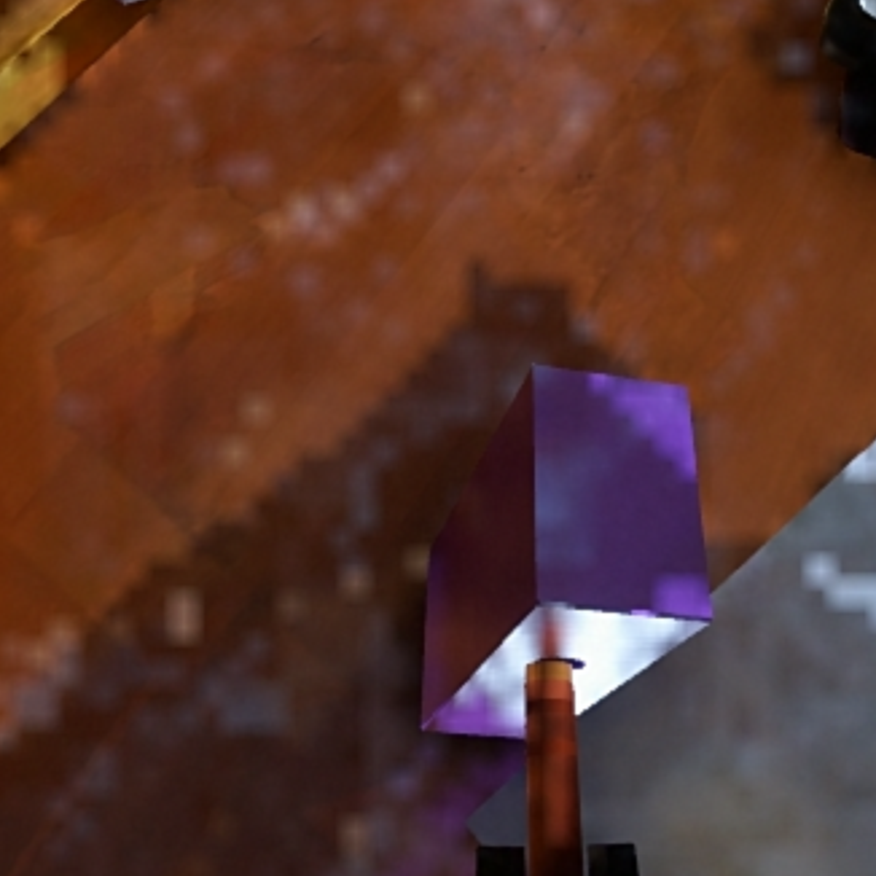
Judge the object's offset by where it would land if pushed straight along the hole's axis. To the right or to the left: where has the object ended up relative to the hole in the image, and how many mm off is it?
To the left, 1.7 mm

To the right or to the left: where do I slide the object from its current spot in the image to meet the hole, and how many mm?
To the right, 1.7 mm
